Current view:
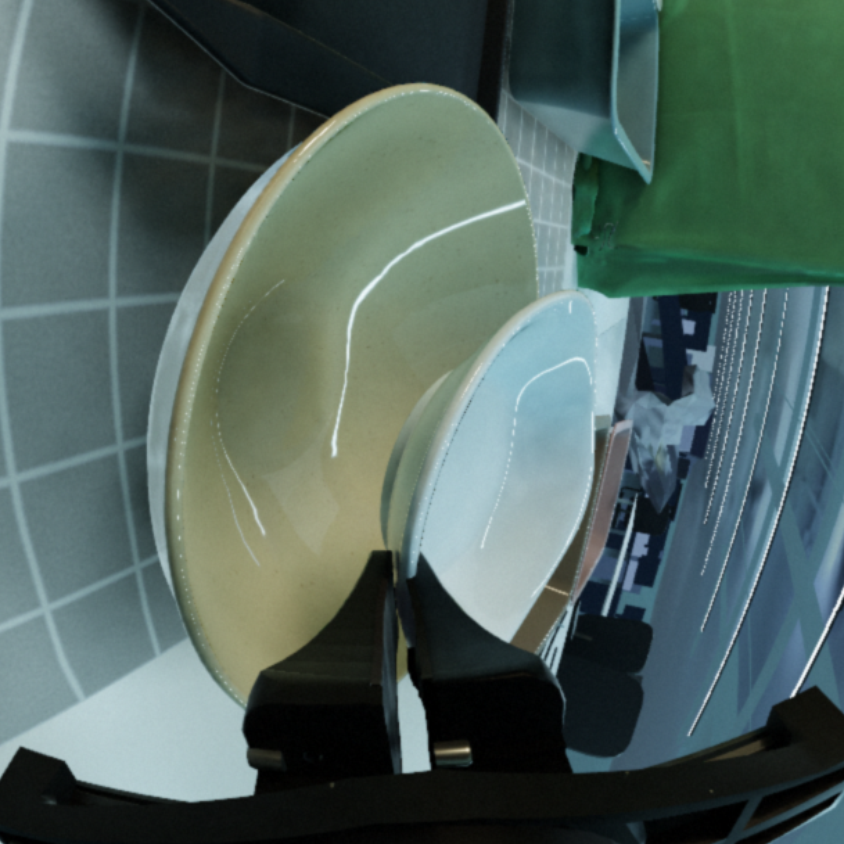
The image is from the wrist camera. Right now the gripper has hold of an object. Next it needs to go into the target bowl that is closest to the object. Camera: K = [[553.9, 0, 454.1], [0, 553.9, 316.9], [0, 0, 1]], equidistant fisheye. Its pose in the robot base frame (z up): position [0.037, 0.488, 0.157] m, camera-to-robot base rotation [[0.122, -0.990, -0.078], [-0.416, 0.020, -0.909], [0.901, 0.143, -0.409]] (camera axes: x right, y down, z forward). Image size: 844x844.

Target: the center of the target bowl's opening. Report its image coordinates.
(440, 425)

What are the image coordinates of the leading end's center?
(448, 471)

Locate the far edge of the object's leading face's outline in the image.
(492, 479)

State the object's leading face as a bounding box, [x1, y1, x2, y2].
[378, 365, 500, 571]

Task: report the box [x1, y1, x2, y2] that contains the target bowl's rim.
[188, 93, 537, 721]

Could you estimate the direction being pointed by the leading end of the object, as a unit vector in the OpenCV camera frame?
[-0.84, -0.14, 0.52]

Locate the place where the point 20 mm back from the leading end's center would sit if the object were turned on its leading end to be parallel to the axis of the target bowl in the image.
(501, 485)

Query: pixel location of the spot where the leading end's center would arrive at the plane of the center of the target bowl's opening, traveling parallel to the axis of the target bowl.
(435, 467)

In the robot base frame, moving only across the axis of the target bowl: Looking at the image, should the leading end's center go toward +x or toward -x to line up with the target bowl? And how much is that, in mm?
16 mm +x

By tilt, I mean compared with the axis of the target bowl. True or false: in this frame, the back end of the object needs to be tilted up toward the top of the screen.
True

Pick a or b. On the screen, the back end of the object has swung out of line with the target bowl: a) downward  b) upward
a

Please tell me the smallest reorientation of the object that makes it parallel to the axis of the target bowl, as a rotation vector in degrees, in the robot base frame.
[8, 0, 0]

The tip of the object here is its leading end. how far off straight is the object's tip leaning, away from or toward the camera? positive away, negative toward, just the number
+7°

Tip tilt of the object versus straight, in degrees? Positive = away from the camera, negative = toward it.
+7°

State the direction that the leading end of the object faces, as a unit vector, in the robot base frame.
[0.00, -0.13, -0.99]

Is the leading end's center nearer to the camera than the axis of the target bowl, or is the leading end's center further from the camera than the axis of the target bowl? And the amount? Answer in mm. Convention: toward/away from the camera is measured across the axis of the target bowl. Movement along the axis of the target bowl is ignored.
6 mm further

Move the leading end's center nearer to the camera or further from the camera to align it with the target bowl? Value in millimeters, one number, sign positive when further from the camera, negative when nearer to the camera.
-6

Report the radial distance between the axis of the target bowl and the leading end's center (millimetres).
16
